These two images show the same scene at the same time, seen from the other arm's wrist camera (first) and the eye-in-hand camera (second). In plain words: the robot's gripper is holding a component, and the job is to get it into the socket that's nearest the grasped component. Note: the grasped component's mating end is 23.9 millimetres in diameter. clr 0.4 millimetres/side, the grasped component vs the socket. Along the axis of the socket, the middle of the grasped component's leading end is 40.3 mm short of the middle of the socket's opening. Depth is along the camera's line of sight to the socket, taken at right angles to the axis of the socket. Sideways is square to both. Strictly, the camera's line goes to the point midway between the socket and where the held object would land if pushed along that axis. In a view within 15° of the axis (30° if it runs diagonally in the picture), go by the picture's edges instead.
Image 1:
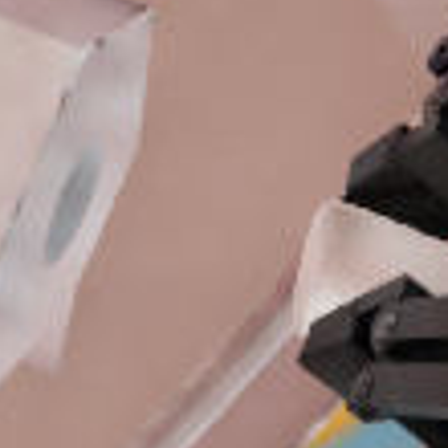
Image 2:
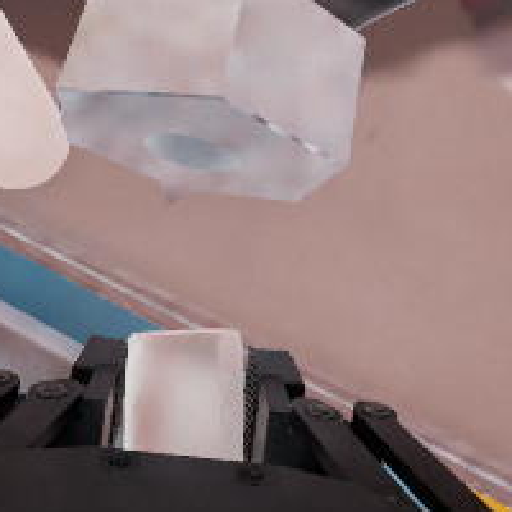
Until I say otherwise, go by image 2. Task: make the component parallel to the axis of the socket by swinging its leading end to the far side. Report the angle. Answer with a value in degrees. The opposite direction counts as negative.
5
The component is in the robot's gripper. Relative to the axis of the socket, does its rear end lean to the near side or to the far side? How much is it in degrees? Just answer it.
far side, 5°
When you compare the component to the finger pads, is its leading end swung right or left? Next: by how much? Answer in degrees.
left, 7°
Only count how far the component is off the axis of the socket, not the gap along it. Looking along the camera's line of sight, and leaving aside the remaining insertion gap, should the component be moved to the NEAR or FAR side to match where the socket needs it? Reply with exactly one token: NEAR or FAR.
FAR
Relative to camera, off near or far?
Near
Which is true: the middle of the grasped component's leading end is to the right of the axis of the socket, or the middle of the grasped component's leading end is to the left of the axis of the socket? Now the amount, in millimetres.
right, 7.4 mm
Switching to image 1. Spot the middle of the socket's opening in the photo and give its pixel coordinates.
x=74, y=202
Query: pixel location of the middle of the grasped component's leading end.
x=310, y=265
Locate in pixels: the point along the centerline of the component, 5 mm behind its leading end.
x=338, y=276
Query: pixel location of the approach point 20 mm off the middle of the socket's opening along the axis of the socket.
x=180, y=256
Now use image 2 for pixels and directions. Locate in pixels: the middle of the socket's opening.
x=192, y=153
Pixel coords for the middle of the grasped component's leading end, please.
x=183, y=332
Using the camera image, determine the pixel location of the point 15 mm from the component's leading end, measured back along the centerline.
x=184, y=411
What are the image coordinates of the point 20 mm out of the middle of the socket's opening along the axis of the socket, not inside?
x=172, y=233
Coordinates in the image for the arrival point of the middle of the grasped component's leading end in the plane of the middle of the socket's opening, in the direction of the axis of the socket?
x=224, y=153
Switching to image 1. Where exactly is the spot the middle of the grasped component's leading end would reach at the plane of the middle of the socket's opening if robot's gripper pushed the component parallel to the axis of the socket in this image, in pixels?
x=93, y=151
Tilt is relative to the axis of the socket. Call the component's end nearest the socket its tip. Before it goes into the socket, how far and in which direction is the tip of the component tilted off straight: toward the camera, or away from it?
11° toward the camera
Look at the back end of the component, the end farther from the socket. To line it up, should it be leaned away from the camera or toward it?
Toward it
